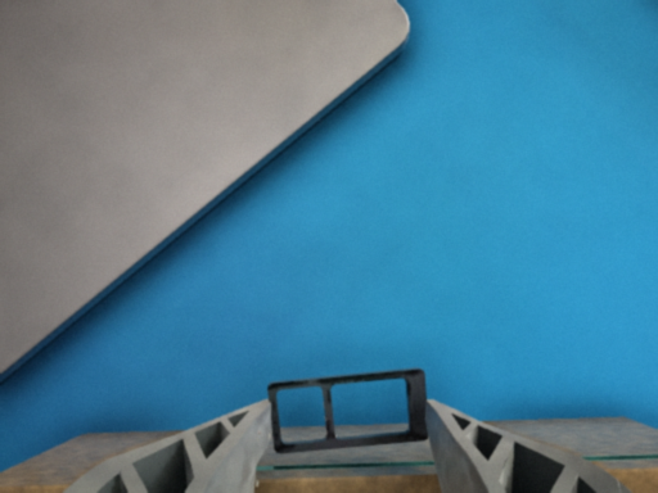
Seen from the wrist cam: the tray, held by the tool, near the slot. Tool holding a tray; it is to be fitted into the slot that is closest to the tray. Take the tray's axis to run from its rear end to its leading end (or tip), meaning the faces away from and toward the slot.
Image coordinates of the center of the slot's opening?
(353, 465)
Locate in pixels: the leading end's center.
(352, 445)
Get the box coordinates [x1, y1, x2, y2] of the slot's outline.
[271, 461, 435, 469]
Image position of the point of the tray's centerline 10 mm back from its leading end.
(350, 395)
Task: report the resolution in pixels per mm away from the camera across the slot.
1.3
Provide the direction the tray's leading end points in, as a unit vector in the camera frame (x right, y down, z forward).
[0.05, 1.00, 0.06]
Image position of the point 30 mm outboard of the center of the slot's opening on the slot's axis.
(347, 314)
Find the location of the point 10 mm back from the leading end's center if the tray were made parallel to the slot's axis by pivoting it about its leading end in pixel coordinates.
(350, 393)
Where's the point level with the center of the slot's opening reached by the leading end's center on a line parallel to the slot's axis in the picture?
(353, 469)
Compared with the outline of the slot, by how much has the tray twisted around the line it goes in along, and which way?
Anticlockwise, 7.9°.
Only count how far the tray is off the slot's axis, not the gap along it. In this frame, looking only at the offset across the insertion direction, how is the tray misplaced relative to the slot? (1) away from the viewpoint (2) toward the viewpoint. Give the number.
2
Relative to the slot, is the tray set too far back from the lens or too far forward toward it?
Too far forward toward the lens, 2.6 mm.
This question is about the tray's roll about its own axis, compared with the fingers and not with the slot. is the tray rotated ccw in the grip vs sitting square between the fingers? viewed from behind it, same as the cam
yes
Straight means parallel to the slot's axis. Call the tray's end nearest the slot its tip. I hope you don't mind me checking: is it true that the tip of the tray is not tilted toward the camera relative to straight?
Yes
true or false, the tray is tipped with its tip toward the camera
false
